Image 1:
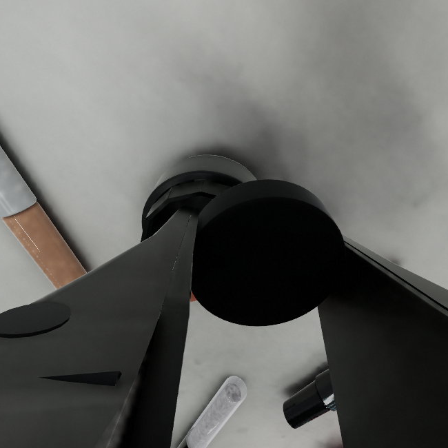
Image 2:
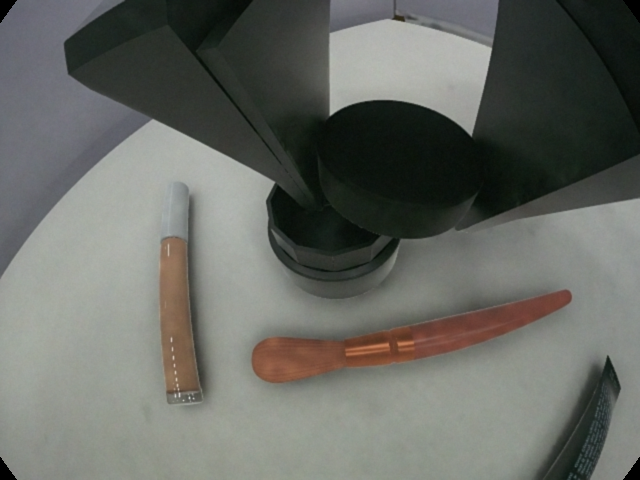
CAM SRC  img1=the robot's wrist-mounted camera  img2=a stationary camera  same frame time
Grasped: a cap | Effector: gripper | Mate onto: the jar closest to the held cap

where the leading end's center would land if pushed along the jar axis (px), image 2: (395, 183)
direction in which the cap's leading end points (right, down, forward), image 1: [-0.14, -0.44, 0.89]
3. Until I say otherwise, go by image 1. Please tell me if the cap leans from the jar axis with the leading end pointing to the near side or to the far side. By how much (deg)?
far side, 0.6°
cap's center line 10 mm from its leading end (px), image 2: (402, 148)
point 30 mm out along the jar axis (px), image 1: (189, 316)
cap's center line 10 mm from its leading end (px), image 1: (267, 263)
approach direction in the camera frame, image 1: [-0.07, -0.45, 0.89]
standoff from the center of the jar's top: 4.3 mm
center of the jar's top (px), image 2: (331, 196)
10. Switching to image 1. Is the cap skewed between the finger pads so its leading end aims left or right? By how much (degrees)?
left, 0.3°
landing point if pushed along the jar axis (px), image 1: (262, 236)
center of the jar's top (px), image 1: (202, 246)
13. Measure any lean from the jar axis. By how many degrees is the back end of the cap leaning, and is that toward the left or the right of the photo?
3.9°, toward the right.
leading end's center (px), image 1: (263, 244)
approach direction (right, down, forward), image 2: [0.12, 0.52, 0.84]
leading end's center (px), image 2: (397, 173)
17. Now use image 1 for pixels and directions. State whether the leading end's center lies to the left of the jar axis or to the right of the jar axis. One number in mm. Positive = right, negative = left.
+20.2
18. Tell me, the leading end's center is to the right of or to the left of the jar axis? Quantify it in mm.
right, 20.2 mm
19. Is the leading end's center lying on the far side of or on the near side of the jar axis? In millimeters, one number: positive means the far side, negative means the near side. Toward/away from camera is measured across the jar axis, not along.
-4.8
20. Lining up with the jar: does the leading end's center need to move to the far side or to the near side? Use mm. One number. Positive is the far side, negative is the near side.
+4.8
